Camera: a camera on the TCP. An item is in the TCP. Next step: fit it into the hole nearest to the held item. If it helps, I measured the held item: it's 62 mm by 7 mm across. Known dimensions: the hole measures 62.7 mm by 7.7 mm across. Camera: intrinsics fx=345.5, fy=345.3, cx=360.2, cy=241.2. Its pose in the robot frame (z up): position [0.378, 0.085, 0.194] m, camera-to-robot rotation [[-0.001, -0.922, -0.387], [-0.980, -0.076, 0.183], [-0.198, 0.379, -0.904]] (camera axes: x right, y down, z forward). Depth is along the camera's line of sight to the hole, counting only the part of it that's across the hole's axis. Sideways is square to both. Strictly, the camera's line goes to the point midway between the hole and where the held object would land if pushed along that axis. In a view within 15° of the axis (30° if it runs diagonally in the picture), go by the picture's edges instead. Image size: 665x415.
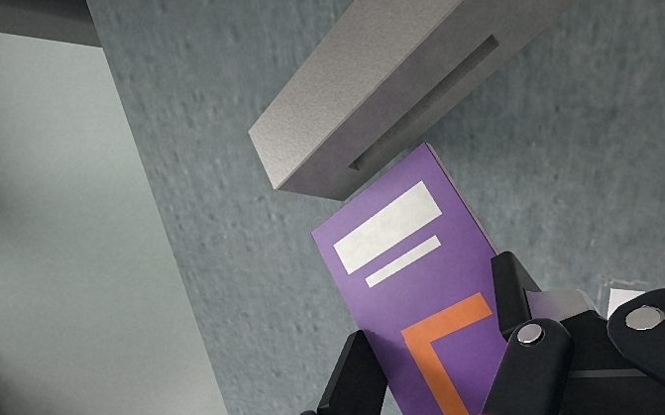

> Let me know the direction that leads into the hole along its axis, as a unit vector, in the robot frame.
[0.66, 0.55, -0.51]
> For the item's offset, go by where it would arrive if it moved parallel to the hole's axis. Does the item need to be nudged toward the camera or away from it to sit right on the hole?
Toward it
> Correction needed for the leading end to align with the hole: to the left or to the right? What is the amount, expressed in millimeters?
31.1 mm right
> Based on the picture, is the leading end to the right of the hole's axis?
no
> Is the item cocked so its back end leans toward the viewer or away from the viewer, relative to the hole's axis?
away
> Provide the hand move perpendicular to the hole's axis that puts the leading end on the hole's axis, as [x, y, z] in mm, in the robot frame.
[25.6, -23.0, 8.6]
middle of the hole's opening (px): [416, 111]
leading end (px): [365, 192]
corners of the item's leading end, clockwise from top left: [309, 232], [424, 141], [431, 144], [319, 231]
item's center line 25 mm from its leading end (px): [395, 246]
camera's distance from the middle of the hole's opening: 12.9 cm
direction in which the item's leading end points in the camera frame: [-0.47, -0.86, 0.21]
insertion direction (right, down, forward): [-0.44, -0.85, 0.30]
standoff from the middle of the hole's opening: 7.7 mm
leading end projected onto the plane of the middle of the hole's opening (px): [356, 177]
